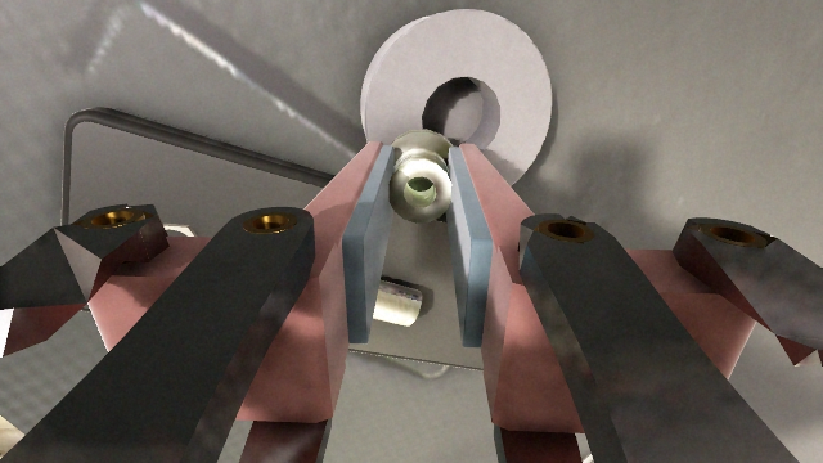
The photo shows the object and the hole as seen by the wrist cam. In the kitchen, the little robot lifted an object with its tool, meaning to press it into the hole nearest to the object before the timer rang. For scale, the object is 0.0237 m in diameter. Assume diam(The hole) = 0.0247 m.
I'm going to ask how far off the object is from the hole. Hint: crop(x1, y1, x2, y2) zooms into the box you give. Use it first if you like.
crop(290, 70, 550, 330)
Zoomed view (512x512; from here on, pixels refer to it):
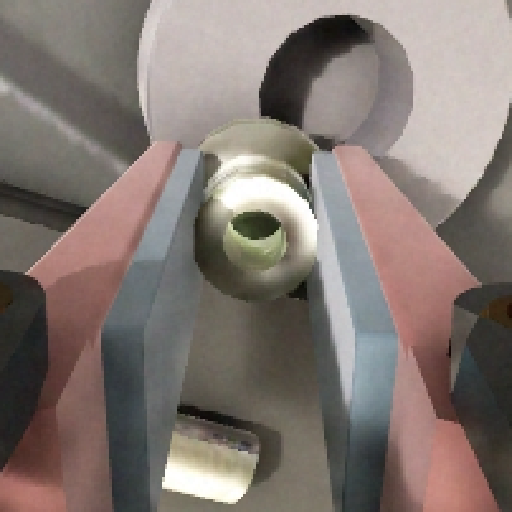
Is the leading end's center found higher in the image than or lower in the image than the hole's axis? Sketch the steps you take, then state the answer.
Leading end at [256, 194], hole at [337, 99]
Gap along the axis ≈ 2.8 mm
Pushed straight in, it lands at [253, 189]
Its miss has a component of 86.4 px toward the bottom of the picture
Scale that way ≈ 6.27 px/mm
Offset = 86.4 / 6.27 = 13.8 mm
So: Lower
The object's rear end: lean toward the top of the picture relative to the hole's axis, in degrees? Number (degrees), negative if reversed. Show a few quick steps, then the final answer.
Leading end at [256, 194]
20 mm back along its center line: [256, 226]
If it were straight, that would be at [285, 238]
The difference has a component of 12.9 px toward the top of the picture
At about 7.03 px/mm, that's 12.9 / 7.03 = 1.8 mm
Its rear end leans asin(1.8 / 20) = 5° that way, so its leading end points toward the bottom of the picture
So: 5
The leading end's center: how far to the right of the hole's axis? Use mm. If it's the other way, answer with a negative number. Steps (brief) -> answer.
Leading end at [256, 194], hole at [337, 99]
Gap along the axis ≈ 2.8 mm
Pushed straight in, it lands at [253, 189]
Its miss has a component of 81.0 px to the left
Scale that way ≈ 6.16 px/mm
Offset = 81.0 / 6.16 = 13.1 mm
So: -13.1
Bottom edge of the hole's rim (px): [332, 178]
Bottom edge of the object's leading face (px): [256, 267]
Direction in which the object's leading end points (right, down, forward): [0.03, -0.36, 0.93]
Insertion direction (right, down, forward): [-0.17, -0.44, 0.88]
